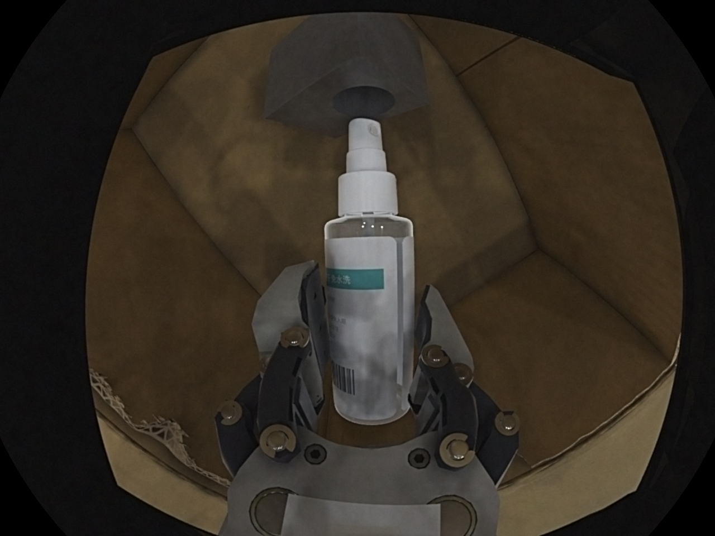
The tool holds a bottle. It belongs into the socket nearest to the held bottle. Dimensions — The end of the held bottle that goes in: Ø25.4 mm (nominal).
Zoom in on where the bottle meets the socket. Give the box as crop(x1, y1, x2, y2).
crop(230, 40, 510, 320)
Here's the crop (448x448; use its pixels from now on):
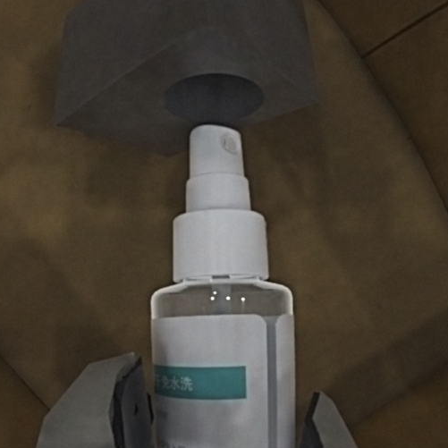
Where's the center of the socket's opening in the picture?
(213,100)
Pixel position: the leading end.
(215,133)
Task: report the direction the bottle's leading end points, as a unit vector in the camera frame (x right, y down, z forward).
[-0.03, -1.00, -0.09]
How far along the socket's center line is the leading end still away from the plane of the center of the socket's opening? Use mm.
3.0 mm
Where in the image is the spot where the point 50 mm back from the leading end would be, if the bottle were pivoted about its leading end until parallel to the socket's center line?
(221,298)
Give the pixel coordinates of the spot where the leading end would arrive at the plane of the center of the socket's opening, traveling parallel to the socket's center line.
(214,124)
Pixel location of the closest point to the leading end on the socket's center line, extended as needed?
(213,109)
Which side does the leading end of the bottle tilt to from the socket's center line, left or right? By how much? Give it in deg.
0°
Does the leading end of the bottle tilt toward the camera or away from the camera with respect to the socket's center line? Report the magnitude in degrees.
toward, 1°
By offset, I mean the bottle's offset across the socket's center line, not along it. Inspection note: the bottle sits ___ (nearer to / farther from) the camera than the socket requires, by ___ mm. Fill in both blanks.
Farther from, 14.8 mm
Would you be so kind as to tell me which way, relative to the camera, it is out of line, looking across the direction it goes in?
Away from the camera
